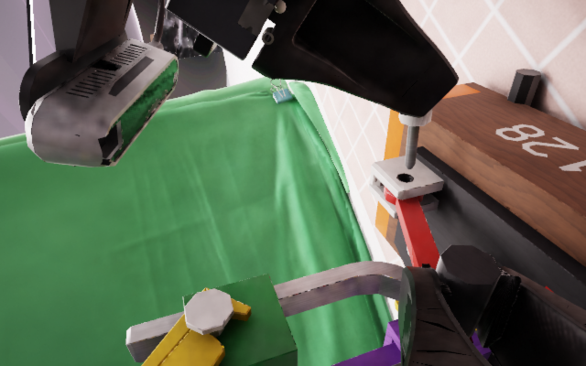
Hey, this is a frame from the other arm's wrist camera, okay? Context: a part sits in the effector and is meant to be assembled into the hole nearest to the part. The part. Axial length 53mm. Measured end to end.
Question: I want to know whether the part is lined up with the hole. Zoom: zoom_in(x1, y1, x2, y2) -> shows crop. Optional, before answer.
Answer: zoom_in(350, 100, 450, 200)
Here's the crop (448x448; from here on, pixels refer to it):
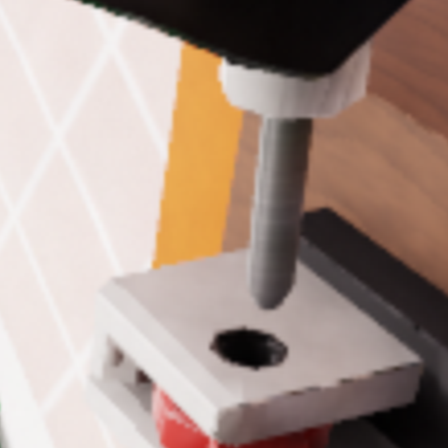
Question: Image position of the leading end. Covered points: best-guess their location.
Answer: [267, 305]
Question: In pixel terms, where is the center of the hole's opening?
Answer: [249, 348]
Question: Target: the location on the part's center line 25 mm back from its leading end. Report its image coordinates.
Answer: [289, 100]
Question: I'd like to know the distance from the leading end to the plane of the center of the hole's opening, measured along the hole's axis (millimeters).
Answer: 4.0 mm
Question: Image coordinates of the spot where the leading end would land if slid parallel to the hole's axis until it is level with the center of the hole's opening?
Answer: [261, 335]
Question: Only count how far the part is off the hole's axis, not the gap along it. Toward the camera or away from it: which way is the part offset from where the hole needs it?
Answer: Away
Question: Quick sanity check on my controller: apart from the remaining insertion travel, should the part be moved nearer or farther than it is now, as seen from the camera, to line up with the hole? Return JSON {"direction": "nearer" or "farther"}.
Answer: {"direction": "nearer"}
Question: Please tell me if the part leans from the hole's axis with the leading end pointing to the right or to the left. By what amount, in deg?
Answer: Right, 4°
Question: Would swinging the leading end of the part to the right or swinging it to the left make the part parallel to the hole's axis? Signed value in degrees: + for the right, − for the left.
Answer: -4
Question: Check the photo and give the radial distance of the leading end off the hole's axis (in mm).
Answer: 3.3 mm
